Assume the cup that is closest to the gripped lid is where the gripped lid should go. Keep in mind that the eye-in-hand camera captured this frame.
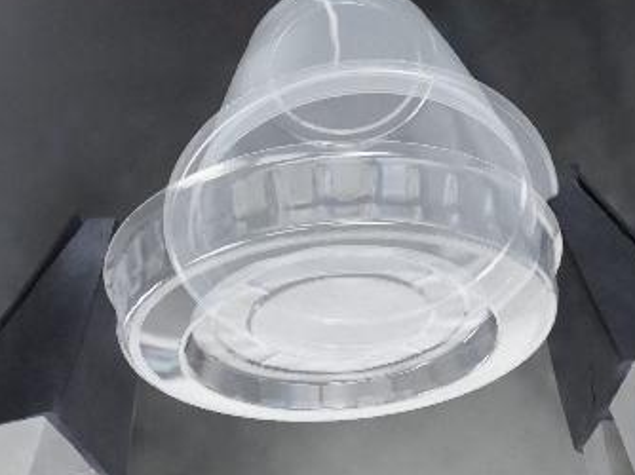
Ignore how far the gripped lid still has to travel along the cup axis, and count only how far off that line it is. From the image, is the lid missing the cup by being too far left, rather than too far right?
Yes

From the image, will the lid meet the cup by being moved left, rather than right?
No

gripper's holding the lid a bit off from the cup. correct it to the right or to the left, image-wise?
to the right

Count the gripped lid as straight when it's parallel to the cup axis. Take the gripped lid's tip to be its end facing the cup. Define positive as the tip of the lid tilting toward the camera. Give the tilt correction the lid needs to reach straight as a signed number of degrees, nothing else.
-14

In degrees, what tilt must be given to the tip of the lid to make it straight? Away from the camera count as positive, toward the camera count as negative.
+14°
